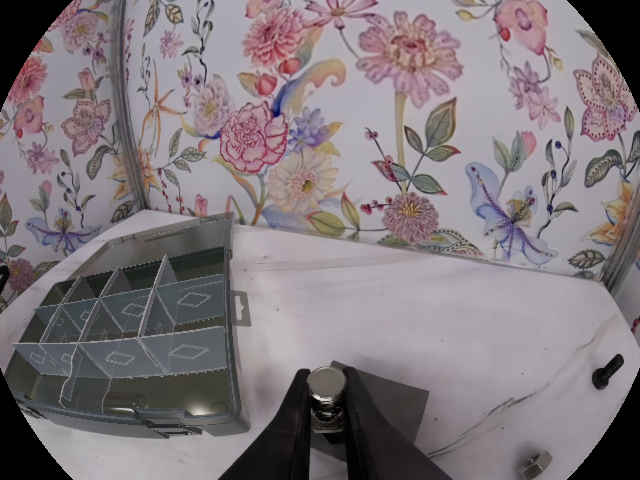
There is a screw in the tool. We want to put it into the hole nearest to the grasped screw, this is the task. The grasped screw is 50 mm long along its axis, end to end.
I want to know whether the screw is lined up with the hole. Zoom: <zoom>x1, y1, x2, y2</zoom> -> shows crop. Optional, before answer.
<zoom>240, 320, 380, 460</zoom>
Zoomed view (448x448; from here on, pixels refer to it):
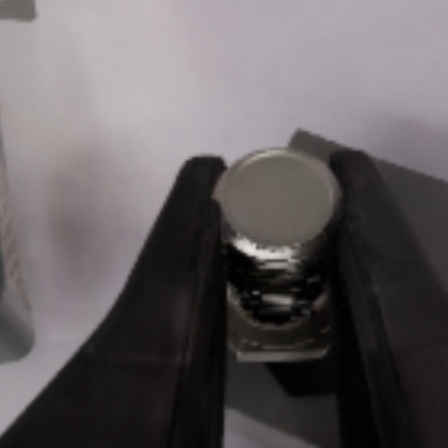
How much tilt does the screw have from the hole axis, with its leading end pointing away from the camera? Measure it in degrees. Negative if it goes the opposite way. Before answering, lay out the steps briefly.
If it were straight, the screw would be seen about 18° from end-on
It's seen about 14° from end-on
Its rear end leans 18 - 14 = 4° towards the camera, so its leading end points away from the camera
Final answer: 4
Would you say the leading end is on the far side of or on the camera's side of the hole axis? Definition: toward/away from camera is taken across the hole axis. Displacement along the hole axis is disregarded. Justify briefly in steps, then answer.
Leading end at (277, 299), hole at (328, 327)
Gap along the axis ≈ 10.2 mm
Pushed straight in, it lands at (278, 315)
Its miss has a component of 10.8 px away from the camera
Scale that way ≈ 4.9 px/mm
Offset = 10.8 / 4.9 = 2.2 mm
Final answer: Far side
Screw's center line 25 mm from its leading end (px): (277, 259)
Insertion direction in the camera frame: [0.04, 0.86, 0.50]
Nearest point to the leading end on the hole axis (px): (330, 312)
